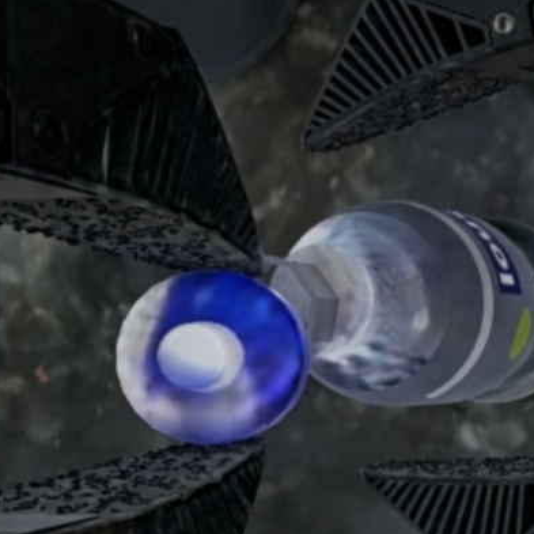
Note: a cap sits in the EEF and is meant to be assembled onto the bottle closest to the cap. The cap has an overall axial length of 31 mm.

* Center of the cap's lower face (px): (224,357)
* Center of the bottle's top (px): (262,310)
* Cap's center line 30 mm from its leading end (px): (192,356)

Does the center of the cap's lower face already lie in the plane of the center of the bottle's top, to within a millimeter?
No
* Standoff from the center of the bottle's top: 32.7 mm
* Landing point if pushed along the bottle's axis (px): (300,353)

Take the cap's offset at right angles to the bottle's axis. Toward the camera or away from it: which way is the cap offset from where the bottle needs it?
Toward

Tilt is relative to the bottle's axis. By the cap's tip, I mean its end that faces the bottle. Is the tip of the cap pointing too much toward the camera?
No

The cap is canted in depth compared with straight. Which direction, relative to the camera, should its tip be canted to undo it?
Toward the camera

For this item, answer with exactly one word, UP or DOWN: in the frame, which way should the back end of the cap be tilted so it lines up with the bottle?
DOWN
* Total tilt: 18°
